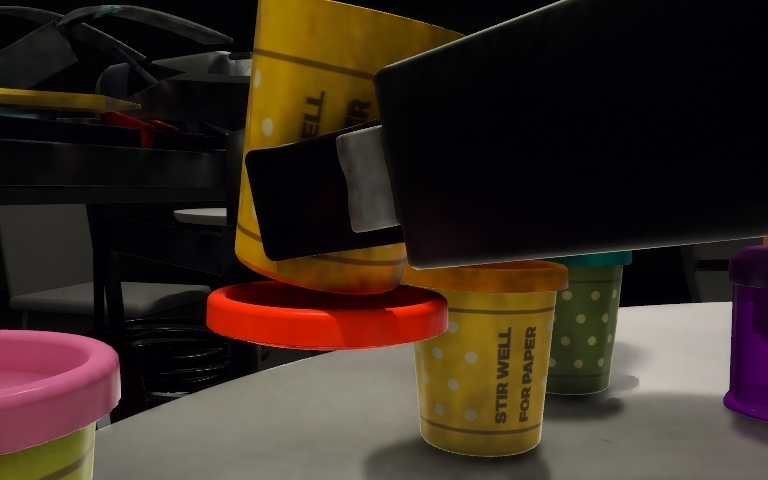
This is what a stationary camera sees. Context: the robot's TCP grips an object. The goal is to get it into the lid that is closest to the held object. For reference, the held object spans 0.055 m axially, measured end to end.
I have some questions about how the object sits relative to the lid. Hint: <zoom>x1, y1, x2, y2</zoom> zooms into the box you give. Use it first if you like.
<zoom>70, 0, 500, 430</zoom>
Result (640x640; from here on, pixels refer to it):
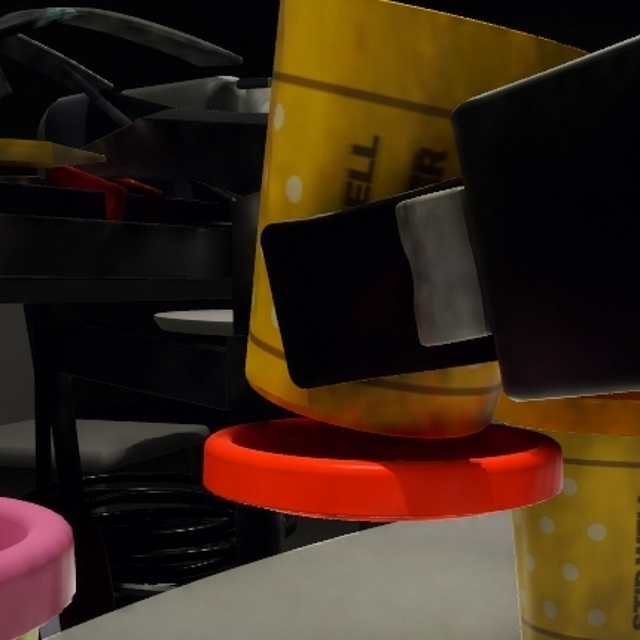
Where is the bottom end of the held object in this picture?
[367, 401]
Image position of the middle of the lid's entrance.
[386, 438]
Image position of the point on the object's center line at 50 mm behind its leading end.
[438, 64]
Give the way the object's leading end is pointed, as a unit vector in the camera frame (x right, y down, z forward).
[-0.21, 0.96, 0.19]
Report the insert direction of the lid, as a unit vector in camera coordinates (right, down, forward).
[-0.01, 1.00, 0.07]
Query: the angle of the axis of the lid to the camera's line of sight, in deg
82 deg
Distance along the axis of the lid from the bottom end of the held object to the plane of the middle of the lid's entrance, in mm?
4.5 mm
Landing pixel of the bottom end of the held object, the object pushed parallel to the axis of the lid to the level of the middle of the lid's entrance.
[367, 432]
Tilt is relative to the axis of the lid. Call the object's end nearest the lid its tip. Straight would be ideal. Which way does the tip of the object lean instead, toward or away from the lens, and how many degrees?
Away from the lens, 8°
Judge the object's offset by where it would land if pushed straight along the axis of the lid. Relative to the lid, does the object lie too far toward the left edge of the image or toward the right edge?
It lies too far toward the left edge.
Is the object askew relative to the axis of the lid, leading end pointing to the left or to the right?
left
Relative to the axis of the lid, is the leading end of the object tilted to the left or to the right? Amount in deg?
left, 11 deg
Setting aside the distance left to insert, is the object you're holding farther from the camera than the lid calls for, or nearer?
Farther
